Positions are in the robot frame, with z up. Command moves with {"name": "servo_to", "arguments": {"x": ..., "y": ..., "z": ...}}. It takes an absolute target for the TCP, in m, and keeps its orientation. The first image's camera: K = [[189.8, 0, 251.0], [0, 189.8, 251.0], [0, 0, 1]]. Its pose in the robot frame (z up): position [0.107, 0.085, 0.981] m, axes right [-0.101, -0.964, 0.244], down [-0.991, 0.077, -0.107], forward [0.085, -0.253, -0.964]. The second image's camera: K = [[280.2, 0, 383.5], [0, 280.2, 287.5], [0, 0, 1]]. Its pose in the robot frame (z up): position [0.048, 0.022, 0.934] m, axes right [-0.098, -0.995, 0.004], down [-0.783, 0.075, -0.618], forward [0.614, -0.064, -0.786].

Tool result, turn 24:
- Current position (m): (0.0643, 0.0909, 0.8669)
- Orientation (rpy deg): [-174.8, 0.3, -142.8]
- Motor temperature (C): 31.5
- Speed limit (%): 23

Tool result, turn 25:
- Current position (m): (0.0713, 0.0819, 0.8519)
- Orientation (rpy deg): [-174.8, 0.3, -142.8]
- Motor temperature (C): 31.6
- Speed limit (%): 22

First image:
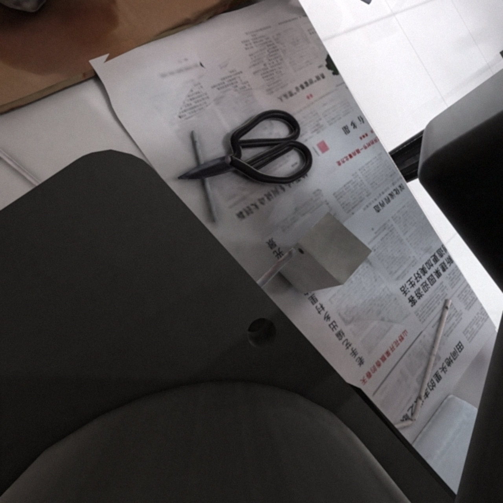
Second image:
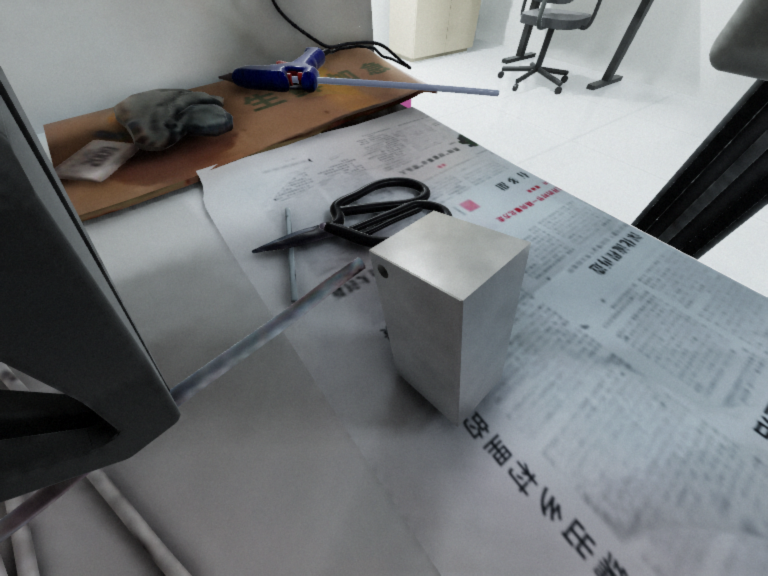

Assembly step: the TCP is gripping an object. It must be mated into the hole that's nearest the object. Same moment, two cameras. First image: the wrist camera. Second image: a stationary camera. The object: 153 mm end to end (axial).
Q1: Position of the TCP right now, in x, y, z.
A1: (0.0713, 0.0819, 0.8519)
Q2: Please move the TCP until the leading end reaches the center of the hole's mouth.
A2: {"name": "servo_to", "arguments": {"x": 0.0708, "y": 0.0744, "z": 0.8470}}
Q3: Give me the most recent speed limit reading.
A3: 22%
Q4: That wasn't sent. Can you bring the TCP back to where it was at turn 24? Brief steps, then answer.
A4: Now at (0.0713, 0.0819, 0.8519)
Move by (-0.0070, 0.0090, 0.0150)
x: 0.0713 - 0.0070 = 0.0643
y: 0.0819 + 0.0090 = 0.0909
z: 0.8519 + 0.0150 = 0.8669
Answer: {"name": "servo_to", "arguments": {"x": 0.0643, "y": 0.0909, "z": 0.8669}}
